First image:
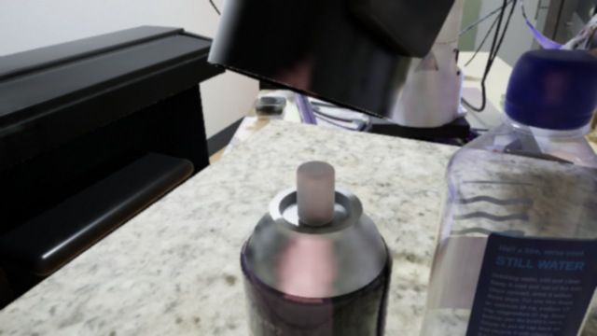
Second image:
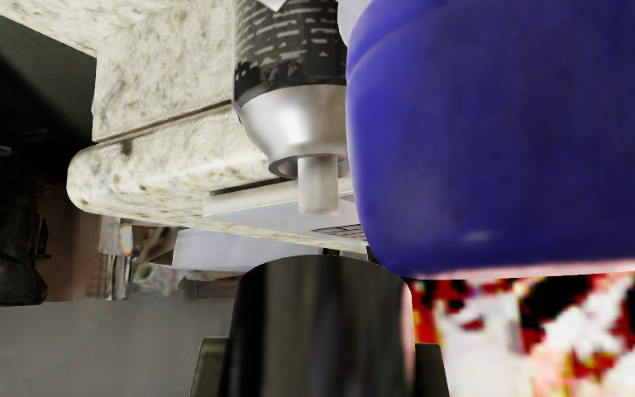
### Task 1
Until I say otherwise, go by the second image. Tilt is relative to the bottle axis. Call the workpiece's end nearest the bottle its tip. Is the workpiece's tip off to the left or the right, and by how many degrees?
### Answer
The right, 3.7°
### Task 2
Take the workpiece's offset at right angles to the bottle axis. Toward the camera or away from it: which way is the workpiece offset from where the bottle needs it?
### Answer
Away
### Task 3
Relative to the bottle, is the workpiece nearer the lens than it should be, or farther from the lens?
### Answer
Farther
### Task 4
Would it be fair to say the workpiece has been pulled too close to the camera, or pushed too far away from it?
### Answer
pushed
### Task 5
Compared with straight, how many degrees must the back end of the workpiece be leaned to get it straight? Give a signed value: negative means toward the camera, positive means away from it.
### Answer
+26.1°
